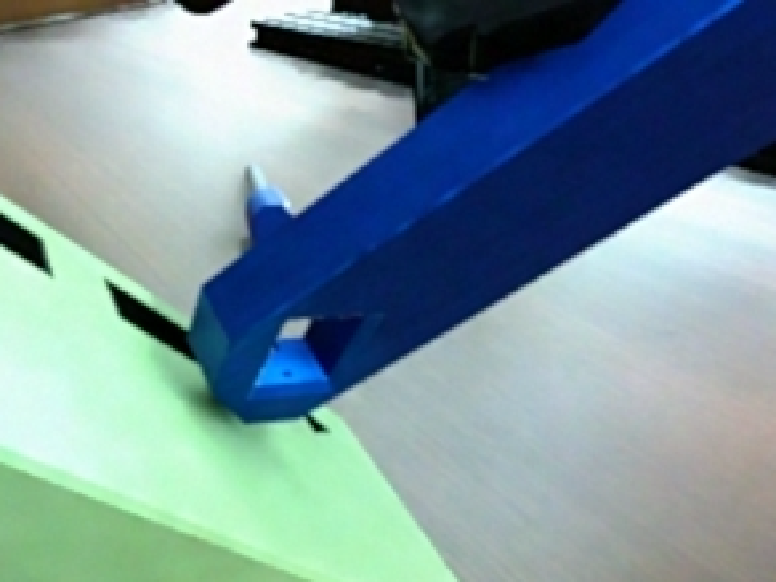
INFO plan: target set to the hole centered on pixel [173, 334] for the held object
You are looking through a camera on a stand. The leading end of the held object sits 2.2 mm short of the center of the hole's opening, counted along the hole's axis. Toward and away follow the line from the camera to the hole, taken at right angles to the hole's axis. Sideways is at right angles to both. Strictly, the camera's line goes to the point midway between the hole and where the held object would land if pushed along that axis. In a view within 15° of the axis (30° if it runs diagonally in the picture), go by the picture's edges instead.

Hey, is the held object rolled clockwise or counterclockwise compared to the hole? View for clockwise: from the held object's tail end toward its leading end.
Counterclockwise
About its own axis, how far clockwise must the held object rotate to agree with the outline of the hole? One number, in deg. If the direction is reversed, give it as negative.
10
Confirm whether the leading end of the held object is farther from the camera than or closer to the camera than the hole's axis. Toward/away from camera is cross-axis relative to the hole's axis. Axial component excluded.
Closer
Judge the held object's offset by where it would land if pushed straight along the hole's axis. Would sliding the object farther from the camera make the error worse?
No
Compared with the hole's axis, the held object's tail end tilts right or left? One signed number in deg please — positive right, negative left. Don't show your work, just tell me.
14
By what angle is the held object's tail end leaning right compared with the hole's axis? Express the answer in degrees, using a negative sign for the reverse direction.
14
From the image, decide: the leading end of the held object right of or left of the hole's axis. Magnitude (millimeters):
7.2 mm right
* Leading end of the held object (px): (215, 381)
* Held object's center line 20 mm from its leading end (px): (397, 262)
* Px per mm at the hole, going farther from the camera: 2.2
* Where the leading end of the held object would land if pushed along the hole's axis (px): (201, 396)
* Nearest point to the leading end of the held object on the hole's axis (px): (184, 321)
